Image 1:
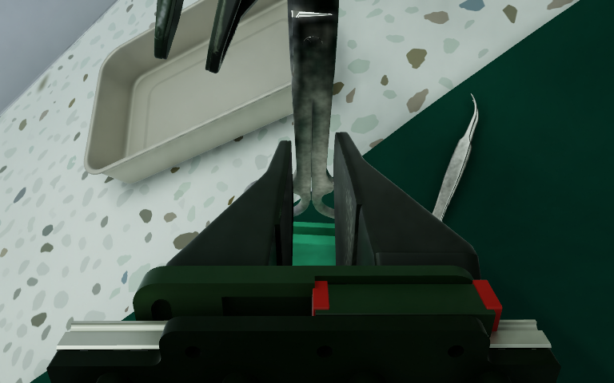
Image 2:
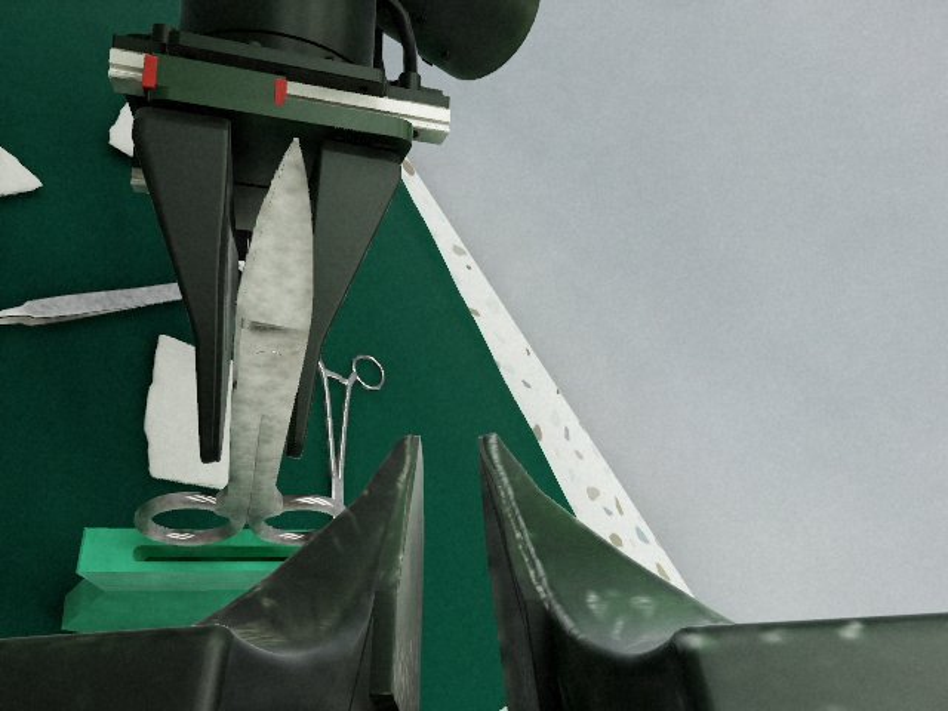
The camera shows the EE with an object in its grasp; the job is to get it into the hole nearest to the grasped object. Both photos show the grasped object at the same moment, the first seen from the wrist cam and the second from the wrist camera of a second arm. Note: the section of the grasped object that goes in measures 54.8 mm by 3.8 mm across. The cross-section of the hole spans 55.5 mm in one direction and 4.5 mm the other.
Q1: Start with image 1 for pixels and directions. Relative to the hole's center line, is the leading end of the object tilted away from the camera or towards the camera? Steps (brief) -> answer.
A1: If it were straight, the object would be seen about 41° from end-on
It's seen about 30° from end-on
Its rear end leans 41 - 30 = 11° towards the camera, so its leading end points away from the camera
=> Away

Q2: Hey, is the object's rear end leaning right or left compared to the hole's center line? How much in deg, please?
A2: 2° left

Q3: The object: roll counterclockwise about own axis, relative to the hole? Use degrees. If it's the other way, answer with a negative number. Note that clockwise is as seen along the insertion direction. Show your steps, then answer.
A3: Across its leading end, its midline runs from x=263, y=217 to x=358, y=217
Matched to the hole, that would run from x=263, y=216 to x=358, y=218
So it's rolled about 1° counterclockwise
=> 1

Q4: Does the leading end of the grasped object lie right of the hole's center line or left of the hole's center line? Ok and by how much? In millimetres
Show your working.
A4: Leading end at x=311, y=217, hole at x=315, y=231
Gap along the axis ≈ 11.2 mm
Pushed straight in, it lands at x=309, y=233
Its miss has a component of 5.5 px left
Scale that way ≈ 2.26 px/mm
Offset = 5.5 / 2.26 = 2.4 mm
=> 2.4 mm left

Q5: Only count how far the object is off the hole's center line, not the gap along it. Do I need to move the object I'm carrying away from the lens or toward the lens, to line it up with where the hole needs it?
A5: I need to move it away from the lens.

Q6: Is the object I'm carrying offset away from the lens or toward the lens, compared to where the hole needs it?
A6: It's offset toward the lens.
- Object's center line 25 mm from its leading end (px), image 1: x=311, y=184
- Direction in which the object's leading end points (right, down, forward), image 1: [0.01, 0.55, 0.84]
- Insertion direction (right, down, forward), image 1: [-0.06, 0.69, 0.72]
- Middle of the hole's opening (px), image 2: x=235, y=553
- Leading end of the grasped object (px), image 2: x=244, y=541
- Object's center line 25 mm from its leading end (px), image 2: x=249, y=503
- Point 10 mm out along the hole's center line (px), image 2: x=234, y=547
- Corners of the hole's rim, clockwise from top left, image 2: x=133, y=545, x=332, y=546, x=331, y=561, x=131, y=561
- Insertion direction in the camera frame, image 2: [-0.26, 0.42, 0.87]
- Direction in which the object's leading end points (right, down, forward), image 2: [-0.30, 0.58, 0.76]
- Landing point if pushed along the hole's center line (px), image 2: x=245, y=548

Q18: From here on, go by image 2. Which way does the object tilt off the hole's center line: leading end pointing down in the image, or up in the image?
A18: Down

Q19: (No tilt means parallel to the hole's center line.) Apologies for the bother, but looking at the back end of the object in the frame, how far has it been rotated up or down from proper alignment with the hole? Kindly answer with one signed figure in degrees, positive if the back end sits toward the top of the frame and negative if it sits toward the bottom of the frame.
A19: +11°
